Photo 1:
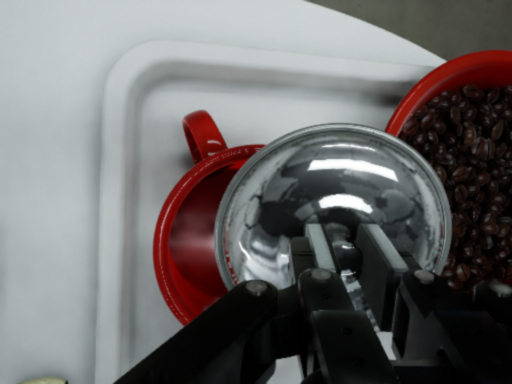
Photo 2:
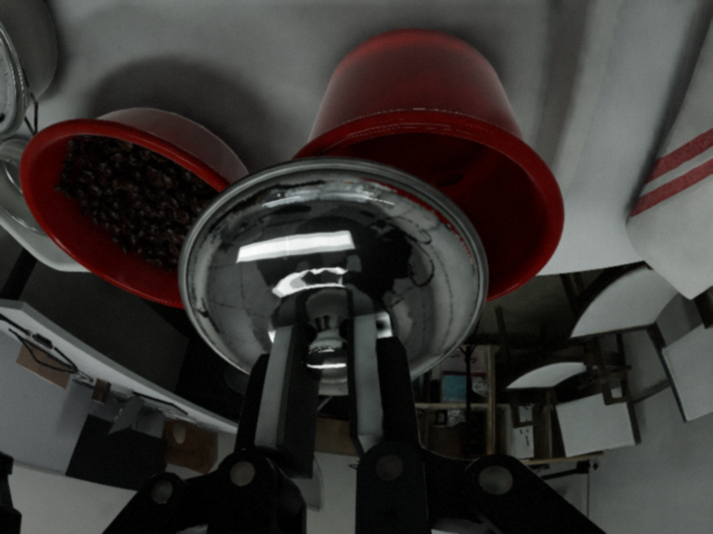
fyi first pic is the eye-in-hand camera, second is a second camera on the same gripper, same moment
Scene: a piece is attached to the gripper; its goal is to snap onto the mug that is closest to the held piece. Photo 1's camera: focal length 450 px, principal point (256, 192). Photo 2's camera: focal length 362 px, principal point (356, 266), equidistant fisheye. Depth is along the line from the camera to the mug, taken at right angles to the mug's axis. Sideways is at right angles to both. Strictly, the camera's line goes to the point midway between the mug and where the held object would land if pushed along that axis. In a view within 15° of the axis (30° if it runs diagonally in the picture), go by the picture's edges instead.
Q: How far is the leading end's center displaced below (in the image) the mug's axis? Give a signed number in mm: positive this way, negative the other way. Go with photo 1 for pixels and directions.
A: -13.3
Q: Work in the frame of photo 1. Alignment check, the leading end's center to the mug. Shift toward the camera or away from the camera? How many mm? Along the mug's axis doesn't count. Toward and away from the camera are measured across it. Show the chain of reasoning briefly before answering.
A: Photo 1: leading end at (331, 239), mug at (261, 248)
Photo 2: leading end at (332, 305), mug at (416, 248)
Let g be the gap along the axis, d the offset away from photo 1's camera, and s the offset downward in photo 1
s ≈ -13.3 mm
In photo 1 it looks 23.4 mm out along the axis: 0.25 g + 0.96 d + 0.13 s = 23.4
In photo 2 it looks 17.4 mm out along the axis: 0.81 g - 0.18 d - 0.56 s = 17.4
Solving: g = 17.1 mm, d = 21.7 mm
Answer: 21.7 mm toward
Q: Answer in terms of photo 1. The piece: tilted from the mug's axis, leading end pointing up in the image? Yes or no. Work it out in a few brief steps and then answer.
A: Leading end at (331, 239)
20 mm back along its center line: (341, 261)
If it were straight, that would be at (352, 245)
The difference has a component of 19.2 px down in the image
At about 2.77 px/mm, that's 19.2 / 2.77 = 6.9 mm
Its back end leans asin(6.9 / 20) = 20° that way, so its leading end points up in the image
Answer: yes
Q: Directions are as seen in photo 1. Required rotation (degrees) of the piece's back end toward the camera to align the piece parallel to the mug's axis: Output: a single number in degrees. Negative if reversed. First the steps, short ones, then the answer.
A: Leading end at (331, 239)
20 mm back along its center line: (341, 261)
If it were straight, that would be at (352, 245)
The difference has a component of 3.4 px toward the camera
At about 2.59 px/mm, that's 3.4 / 2.59 = 1.3 mm
Its back end leans asin(1.3 / 20) = 4° that way, so its leading end points away from the camera
Answer: -4
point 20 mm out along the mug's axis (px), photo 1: (273, 254)
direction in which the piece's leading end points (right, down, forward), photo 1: [-0.02, -0.30, 0.96]
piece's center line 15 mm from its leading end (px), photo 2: (331, 342)
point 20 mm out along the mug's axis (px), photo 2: (415, 307)
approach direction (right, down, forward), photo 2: [0.11, -0.83, 0.54]
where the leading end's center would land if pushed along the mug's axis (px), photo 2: (340, 258)
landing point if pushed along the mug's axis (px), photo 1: (317, 235)
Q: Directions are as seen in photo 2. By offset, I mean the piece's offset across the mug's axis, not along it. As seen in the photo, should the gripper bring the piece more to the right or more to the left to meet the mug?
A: It should bring it more to the right.
